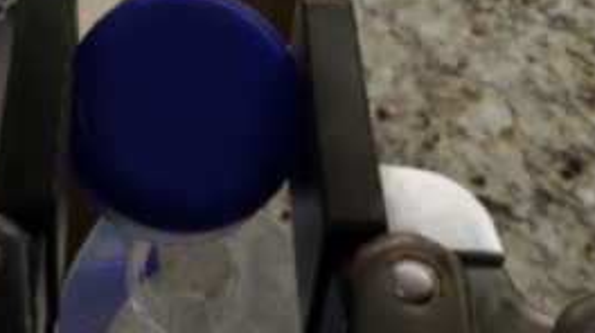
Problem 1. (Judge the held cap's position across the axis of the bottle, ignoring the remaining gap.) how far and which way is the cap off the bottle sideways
1.1 mm right
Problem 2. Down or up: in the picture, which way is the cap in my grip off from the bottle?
down
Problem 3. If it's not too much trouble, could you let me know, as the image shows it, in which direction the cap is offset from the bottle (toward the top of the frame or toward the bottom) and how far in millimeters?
Toward the bottom of the frame, 12.1 mm
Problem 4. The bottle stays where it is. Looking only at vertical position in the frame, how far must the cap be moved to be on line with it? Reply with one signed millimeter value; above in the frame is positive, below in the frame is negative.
+12.1 mm
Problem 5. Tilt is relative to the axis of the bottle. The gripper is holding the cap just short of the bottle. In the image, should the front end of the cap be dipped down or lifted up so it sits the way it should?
down
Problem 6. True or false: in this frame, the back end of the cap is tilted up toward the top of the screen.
False
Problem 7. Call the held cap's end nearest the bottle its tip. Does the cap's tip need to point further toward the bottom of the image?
Yes
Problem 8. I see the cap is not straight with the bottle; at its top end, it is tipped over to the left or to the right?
It is tipped to the right.
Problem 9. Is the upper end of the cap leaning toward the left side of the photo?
No
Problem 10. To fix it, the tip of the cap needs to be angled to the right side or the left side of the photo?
It needs to be angled to the right side.
